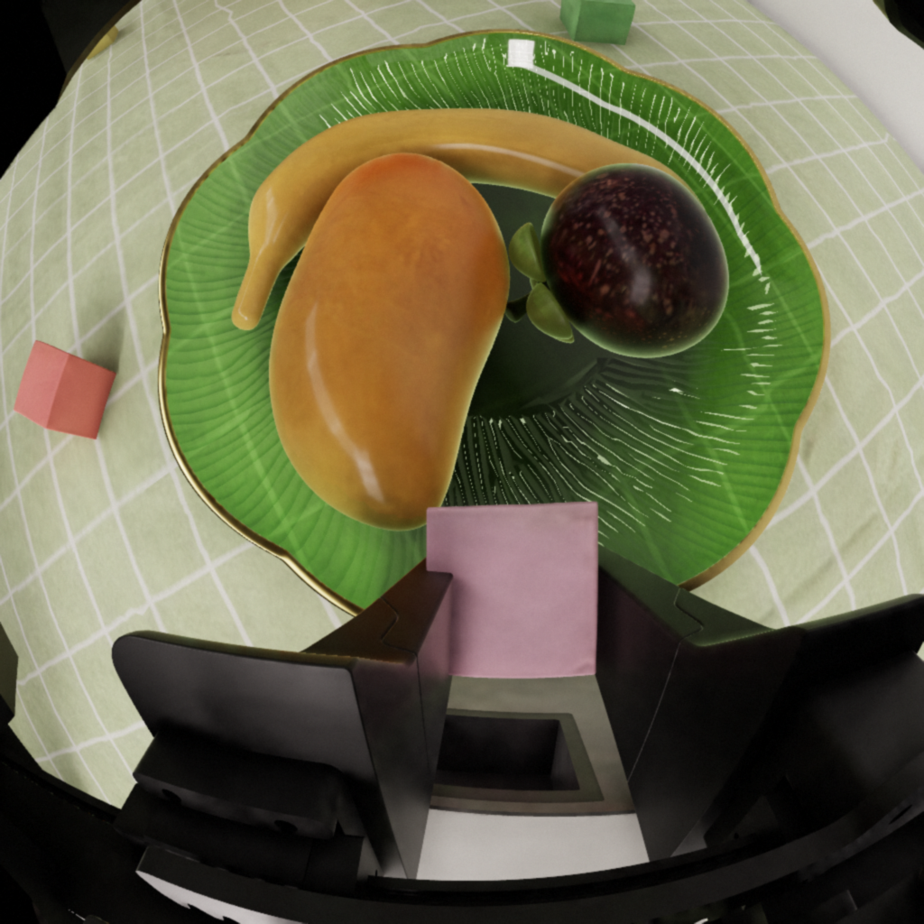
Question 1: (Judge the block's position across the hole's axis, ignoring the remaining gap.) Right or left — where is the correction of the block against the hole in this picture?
Left

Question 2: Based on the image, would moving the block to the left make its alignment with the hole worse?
No

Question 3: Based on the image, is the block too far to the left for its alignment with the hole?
No

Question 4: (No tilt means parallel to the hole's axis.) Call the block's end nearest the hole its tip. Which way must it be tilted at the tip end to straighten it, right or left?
left

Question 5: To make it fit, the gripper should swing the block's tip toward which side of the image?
Left

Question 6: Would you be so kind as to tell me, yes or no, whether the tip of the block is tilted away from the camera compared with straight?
No

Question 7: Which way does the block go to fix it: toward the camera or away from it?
Toward the camera, 2.5 mm.

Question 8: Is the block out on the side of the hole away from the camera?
Yes

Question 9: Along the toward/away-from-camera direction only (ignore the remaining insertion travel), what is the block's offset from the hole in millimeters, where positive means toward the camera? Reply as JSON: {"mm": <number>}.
{"mm": -2.5}
